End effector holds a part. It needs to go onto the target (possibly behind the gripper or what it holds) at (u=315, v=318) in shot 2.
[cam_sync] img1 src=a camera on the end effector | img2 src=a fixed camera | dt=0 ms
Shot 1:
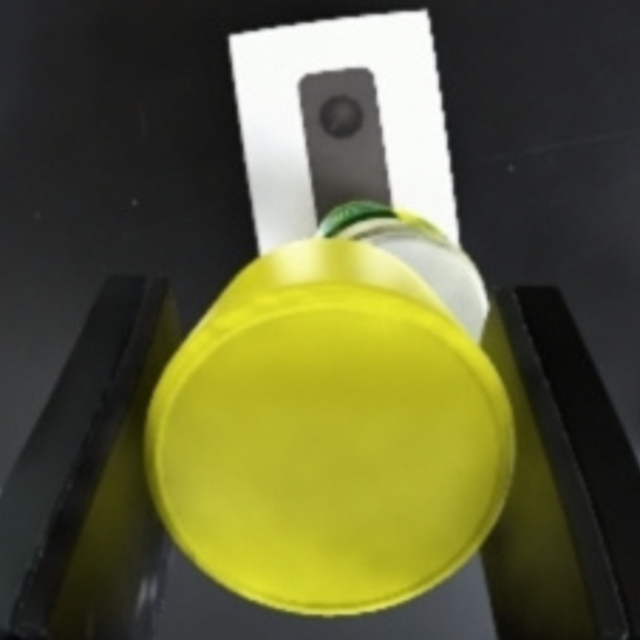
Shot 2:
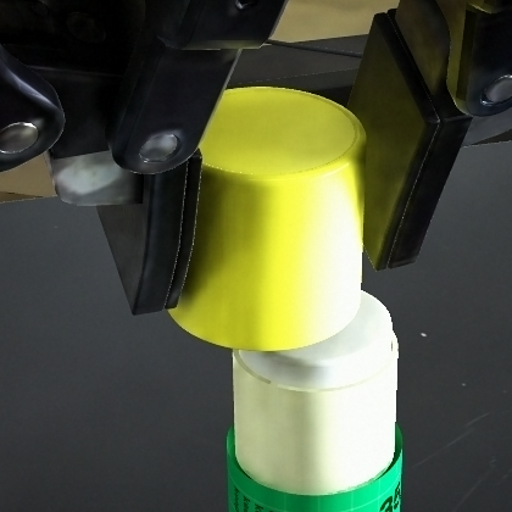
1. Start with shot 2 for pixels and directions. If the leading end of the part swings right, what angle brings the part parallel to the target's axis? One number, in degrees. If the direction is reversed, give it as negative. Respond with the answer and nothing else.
1.2
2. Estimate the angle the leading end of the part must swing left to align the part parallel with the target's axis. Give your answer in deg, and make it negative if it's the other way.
-1.2
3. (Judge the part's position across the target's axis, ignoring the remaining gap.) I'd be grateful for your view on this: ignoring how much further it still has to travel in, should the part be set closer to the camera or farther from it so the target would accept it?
farther
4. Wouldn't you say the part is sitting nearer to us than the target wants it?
Yes
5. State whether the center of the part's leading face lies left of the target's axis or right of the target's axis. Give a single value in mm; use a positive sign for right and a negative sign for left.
-8.3
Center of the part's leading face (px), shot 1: [327, 361]
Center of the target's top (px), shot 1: [401, 326]
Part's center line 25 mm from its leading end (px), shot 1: [329, 454]
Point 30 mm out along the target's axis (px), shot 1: [440, 404]
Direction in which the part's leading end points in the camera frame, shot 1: [-0.04, -0.26, 0.97]
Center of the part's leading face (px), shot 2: [262, 296]
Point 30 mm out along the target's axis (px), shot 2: [316, 152]
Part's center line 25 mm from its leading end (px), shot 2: [264, 153]
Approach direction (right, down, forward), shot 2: [-0.03, 0.84, 0.54]
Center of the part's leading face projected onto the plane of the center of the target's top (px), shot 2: [263, 339]
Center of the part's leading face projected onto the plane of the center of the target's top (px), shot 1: [328, 344]
